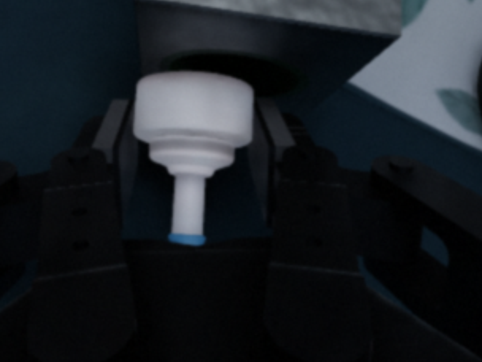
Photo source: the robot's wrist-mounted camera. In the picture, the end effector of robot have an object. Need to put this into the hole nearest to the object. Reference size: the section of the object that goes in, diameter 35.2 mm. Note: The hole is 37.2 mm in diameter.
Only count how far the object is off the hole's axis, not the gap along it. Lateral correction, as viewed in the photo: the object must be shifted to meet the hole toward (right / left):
Right
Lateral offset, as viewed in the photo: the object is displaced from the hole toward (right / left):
Left
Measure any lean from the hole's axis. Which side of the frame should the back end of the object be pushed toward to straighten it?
Left
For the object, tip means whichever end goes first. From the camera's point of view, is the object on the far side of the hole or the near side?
The far side
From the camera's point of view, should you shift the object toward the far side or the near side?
The near side
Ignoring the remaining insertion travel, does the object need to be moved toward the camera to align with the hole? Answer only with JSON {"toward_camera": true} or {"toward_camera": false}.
{"toward_camera": true}
